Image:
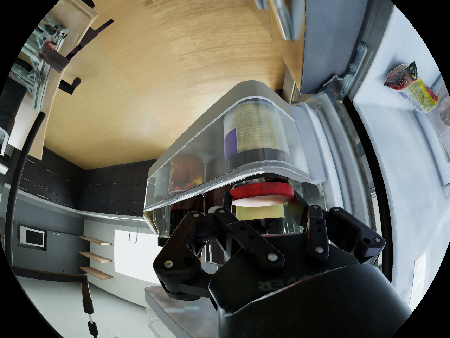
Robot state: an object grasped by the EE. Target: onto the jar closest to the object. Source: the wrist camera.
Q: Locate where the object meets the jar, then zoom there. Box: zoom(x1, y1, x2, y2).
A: zoom(220, 150, 320, 250)
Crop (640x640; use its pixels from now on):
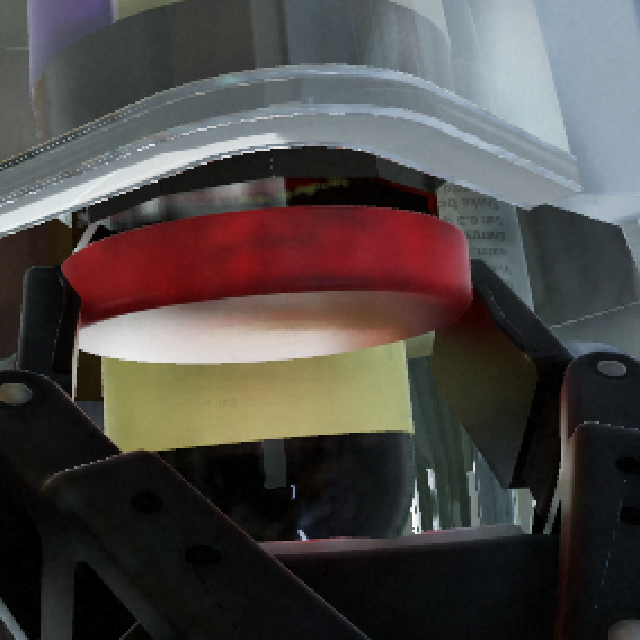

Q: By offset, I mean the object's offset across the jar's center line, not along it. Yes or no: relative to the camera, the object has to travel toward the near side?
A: Yes

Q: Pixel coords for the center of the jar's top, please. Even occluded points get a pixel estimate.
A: (259, 240)

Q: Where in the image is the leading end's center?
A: (263, 264)

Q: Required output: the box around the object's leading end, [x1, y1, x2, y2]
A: [58, 204, 466, 306]

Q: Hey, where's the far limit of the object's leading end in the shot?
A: (266, 303)

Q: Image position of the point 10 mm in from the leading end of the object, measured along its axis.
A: (267, 327)

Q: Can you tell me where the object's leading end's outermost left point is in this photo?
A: (62, 279)

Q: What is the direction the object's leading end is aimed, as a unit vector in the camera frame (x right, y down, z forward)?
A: [-0.01, -0.93, 0.37]

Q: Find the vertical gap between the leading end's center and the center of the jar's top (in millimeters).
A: 3

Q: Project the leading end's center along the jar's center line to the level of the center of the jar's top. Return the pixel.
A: (261, 245)

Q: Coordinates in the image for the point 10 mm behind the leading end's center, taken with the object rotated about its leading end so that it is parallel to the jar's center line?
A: (268, 327)
